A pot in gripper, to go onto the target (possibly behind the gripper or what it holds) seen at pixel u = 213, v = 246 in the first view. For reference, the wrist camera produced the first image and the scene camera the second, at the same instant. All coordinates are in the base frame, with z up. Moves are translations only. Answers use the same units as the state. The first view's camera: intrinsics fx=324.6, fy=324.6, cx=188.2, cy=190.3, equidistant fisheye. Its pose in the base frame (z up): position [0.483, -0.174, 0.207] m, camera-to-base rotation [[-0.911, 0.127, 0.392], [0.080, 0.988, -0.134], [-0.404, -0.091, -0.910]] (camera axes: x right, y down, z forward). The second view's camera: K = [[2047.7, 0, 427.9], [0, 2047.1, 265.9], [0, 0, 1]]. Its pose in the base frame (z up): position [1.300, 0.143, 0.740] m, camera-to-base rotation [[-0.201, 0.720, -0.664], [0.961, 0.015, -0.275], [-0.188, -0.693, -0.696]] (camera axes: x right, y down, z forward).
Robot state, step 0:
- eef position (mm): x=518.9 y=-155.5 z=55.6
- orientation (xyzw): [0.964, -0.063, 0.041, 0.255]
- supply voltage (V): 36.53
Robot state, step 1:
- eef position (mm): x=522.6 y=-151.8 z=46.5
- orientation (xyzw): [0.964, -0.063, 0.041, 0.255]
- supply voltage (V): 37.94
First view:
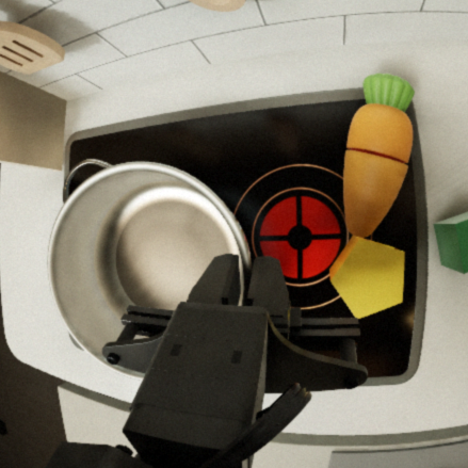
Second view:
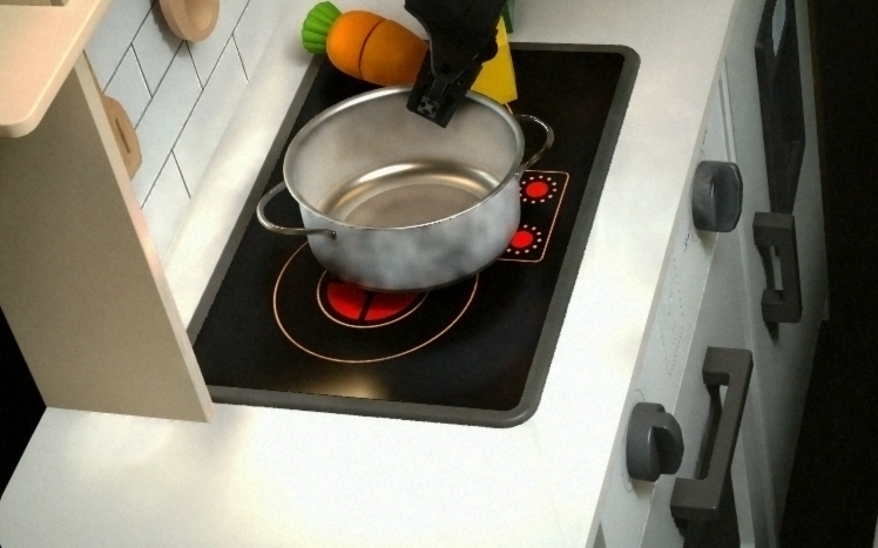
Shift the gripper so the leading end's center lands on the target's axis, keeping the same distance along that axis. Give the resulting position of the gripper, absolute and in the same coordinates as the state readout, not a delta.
x=494.3 y=-161.3 z=46.5

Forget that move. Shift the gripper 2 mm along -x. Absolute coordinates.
x=520.6 y=-151.8 z=46.5

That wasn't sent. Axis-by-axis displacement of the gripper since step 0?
x=3.7 y=3.7 z=-9.1
